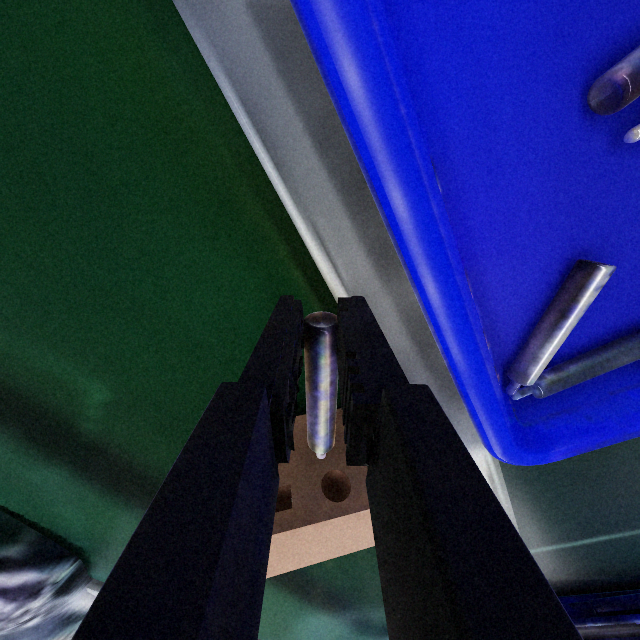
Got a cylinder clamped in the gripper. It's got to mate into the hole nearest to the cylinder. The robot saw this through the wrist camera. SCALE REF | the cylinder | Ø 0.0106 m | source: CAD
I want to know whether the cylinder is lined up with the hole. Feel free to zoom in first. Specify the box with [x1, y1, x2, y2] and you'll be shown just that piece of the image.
[220, 350, 390, 520]
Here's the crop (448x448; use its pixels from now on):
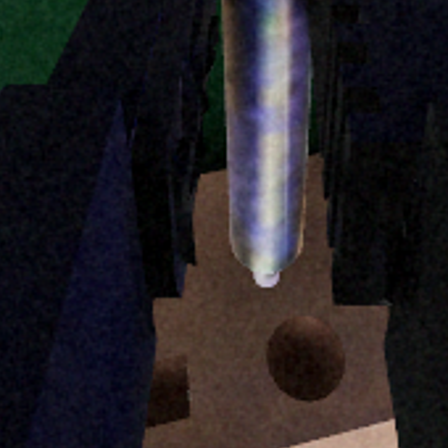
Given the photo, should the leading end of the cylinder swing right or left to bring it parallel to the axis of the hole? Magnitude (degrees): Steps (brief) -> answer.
Leading end at [266, 279]
50 mm back along its center line: [267, 30]
If it were straight, that would be at [274, 26]
The difference has a component of 6.2 px left
At about 8.4 px/mm, that's 6.2 / 8.4 = 0.7 mm
Its tail end leans asin(0.7 / 50) = 1° that way, so its leading end points right
So: Left, 1 degree
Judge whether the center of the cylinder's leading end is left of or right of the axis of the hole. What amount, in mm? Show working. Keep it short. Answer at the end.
Leading end at [266, 279], hole at [305, 356]
Gap along the axis ≈ 14.2 mm
Pushed straight in, it lands at [264, 330]
Its miss has a component of 42.6 px left
Scale that way ≈ 6.06 px/mm
Offset = 42.6 / 6.06 = 7.0 mm
So: Left, 7.0 mm
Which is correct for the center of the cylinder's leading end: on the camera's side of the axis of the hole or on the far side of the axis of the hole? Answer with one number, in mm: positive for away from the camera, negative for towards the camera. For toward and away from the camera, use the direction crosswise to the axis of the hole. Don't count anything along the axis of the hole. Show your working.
Leading end at [266, 279], hole at [305, 356]
Gap along the axis ≈ 14.2 mm
Pushed straight in, it lands at [264, 330]
Its miss has a component of 21.5 px away from the camera
Scale that way ≈ 6.42 px/mm
Offset = 21.5 / 6.42 = 3.3 mm
So: +3.3
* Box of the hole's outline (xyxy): [266, 315, 345, 402]
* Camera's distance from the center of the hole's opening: 12.5 cm
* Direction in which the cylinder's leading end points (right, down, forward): [0.00, 0.87, 0.49]
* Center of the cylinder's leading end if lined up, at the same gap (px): [310, 305]
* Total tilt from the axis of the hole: 1 degree
